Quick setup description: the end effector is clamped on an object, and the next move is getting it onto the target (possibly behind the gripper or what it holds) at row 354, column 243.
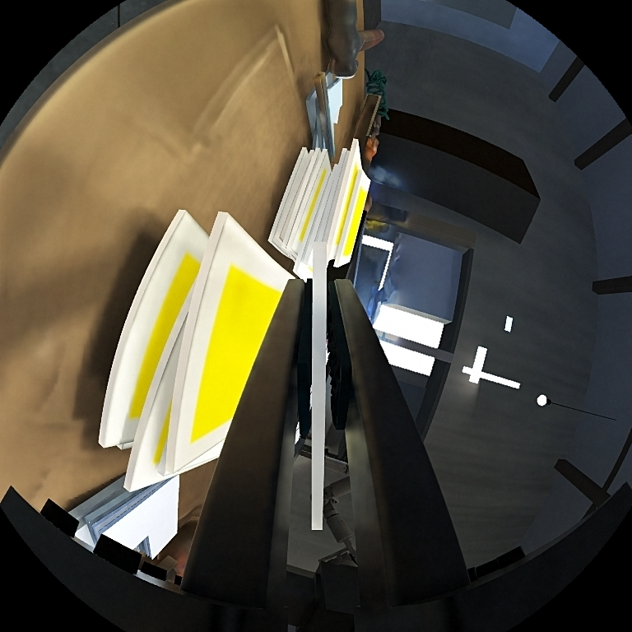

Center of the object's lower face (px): (313, 379)
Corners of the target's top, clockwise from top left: (227, 213), (297, 272), (255, 414), (169, 484)
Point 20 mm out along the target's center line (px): (278, 368)
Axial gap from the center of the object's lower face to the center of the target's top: 0.039 m
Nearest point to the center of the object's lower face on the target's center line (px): (312, 380)
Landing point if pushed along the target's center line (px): (243, 353)
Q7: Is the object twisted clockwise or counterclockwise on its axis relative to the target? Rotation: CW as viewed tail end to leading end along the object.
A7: Counterclockwise
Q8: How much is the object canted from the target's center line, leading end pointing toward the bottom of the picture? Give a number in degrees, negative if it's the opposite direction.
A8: 19
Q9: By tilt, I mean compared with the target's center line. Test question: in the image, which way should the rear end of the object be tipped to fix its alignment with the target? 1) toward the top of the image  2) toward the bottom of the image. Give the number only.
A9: 2
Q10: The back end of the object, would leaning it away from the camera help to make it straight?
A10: No
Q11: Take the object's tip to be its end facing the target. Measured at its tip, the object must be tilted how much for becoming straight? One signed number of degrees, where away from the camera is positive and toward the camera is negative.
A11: +5°
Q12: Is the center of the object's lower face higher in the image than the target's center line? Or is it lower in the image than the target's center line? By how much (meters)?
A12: Higher, 0.001 m
